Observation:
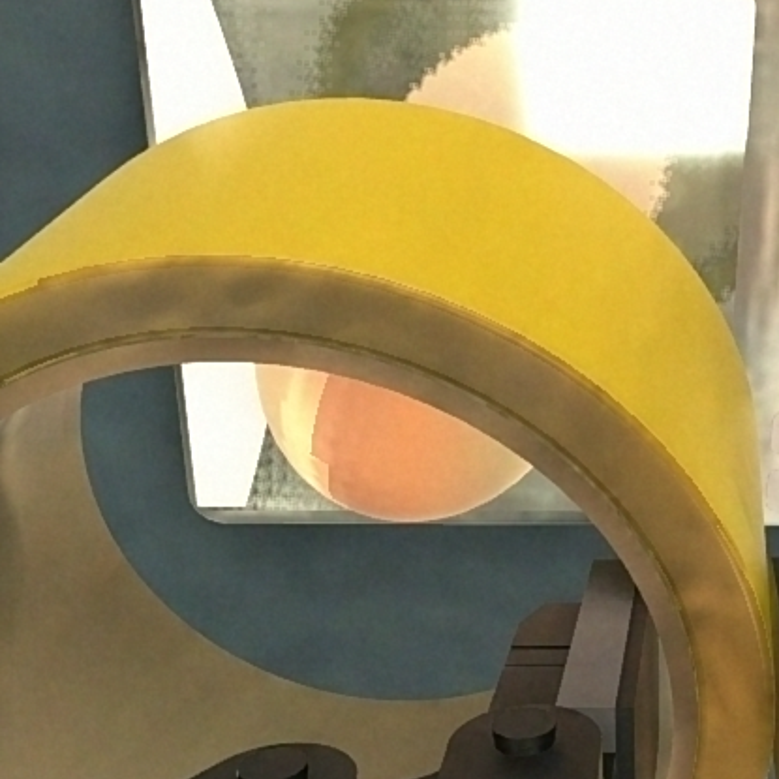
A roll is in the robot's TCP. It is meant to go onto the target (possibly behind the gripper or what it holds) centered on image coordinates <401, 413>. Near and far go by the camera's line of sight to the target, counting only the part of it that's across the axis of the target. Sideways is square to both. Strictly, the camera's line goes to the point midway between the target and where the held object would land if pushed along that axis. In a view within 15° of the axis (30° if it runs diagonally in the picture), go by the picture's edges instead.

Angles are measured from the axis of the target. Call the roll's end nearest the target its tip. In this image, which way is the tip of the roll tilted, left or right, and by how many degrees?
Right, 2 degrees
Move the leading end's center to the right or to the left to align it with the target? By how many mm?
0.3 mm right
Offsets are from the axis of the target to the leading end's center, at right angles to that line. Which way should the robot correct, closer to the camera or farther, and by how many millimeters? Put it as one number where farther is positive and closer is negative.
-5.5 mm
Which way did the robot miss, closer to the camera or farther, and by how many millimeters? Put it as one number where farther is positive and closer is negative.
+5.5 mm
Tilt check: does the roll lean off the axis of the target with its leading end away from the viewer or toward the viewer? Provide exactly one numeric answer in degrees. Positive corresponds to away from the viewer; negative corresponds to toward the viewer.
+1
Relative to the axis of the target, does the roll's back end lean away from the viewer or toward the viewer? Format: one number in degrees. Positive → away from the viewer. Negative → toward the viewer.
-1
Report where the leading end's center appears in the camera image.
(383,459)
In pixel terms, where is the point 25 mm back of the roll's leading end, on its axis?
(339,566)
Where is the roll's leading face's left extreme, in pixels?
(6,340)
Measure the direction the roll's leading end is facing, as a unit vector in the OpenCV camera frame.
[-0.01, -0.38, 0.93]
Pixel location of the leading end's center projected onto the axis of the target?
(397,427)
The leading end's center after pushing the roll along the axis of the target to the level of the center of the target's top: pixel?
(388,445)
